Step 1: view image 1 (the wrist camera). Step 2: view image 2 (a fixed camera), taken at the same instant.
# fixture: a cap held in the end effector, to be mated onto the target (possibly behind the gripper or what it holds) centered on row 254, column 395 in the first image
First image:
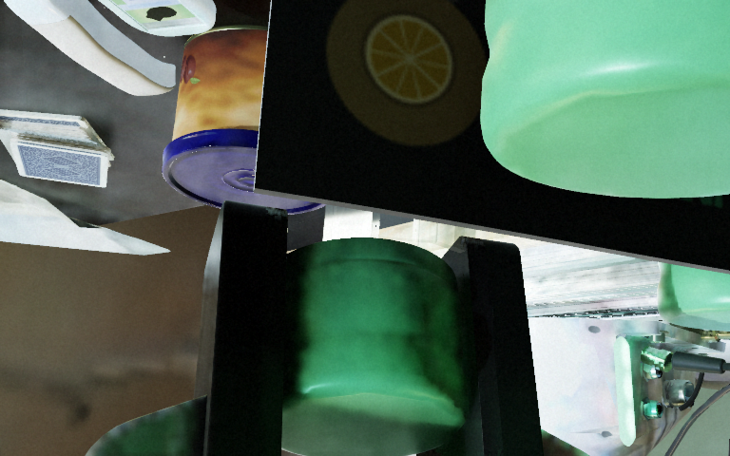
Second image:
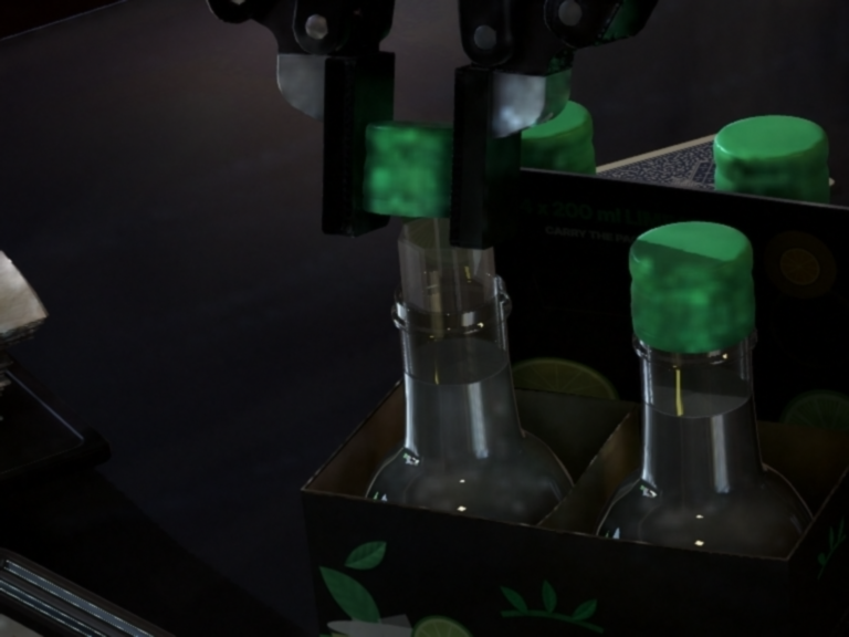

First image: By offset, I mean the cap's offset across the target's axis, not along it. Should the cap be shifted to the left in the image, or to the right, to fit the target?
It should be shifted to the right.
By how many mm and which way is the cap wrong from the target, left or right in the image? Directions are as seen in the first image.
5 mm left
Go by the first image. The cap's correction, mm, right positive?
5 mm
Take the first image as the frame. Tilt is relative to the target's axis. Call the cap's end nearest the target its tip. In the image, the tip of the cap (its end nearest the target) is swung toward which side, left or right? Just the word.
left
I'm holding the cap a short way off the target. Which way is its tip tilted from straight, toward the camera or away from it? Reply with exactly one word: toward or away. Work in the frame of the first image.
away
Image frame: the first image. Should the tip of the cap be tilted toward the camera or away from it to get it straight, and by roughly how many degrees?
Toward the camera, 20°
